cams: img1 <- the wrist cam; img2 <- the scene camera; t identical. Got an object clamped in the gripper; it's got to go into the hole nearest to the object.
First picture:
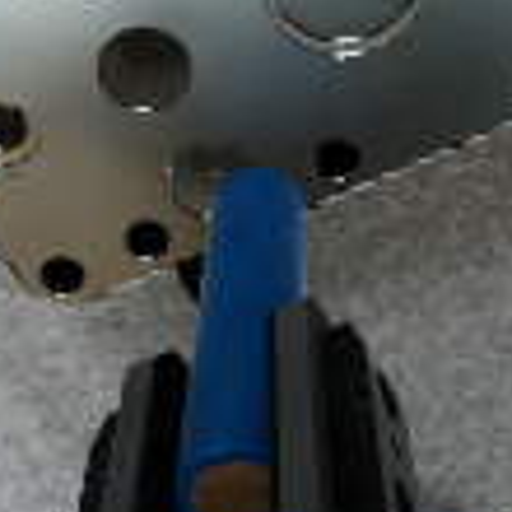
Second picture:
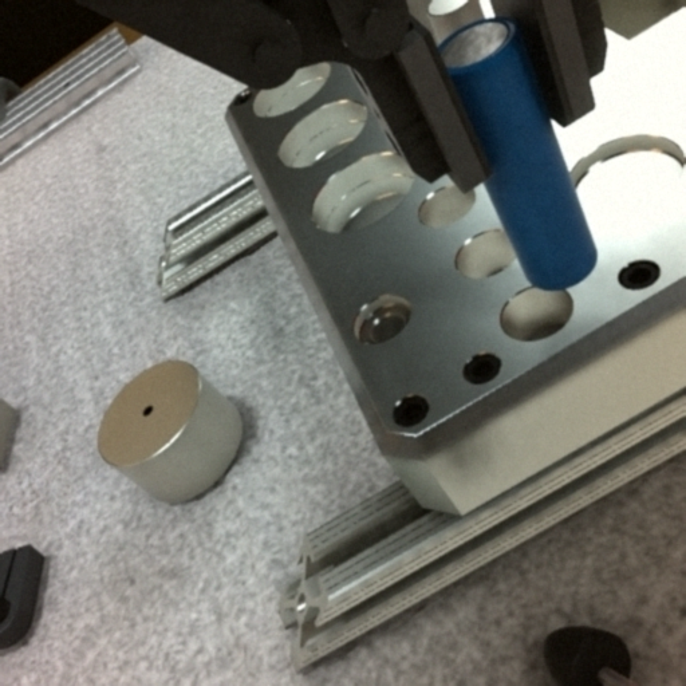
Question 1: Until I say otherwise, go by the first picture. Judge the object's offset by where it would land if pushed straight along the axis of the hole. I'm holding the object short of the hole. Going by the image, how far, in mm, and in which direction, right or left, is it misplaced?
9.5 mm, right
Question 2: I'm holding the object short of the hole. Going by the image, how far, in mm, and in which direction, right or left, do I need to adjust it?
9.5 mm, left
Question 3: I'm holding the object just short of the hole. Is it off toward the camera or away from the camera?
It's off toward the camera.
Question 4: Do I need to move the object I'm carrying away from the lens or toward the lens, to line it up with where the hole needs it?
I need to move it away from the lens.
